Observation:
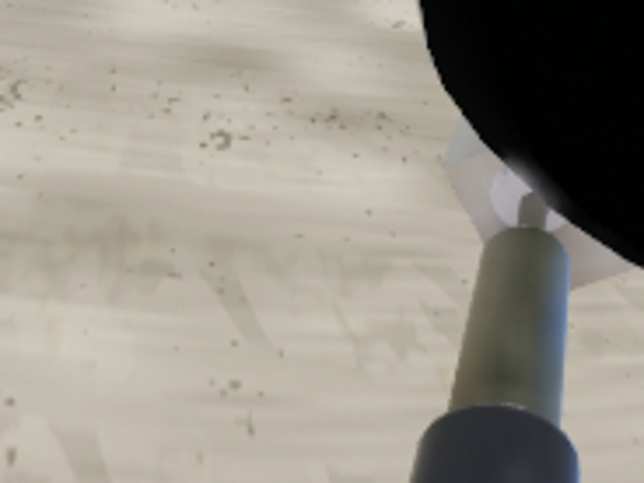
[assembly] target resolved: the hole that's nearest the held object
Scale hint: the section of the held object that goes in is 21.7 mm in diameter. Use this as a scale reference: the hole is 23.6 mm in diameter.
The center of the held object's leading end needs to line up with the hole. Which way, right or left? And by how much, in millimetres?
left, 0.2 mm

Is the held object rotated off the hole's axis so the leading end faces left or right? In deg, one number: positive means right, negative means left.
1

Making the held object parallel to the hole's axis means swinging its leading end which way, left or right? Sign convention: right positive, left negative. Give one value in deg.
-1

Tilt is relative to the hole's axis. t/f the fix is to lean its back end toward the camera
true

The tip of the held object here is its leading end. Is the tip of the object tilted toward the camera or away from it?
toward
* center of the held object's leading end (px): (534,204)
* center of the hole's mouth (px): (534,196)
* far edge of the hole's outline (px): (530,233)
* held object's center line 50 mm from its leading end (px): (516,324)
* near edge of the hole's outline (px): (538,157)
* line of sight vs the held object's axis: 33 degrees
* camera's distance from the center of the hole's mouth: 22.9 cm
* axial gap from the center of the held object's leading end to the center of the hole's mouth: 3.7 mm
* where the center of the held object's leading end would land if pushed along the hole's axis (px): (534,197)
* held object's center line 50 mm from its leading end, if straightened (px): (522,315)
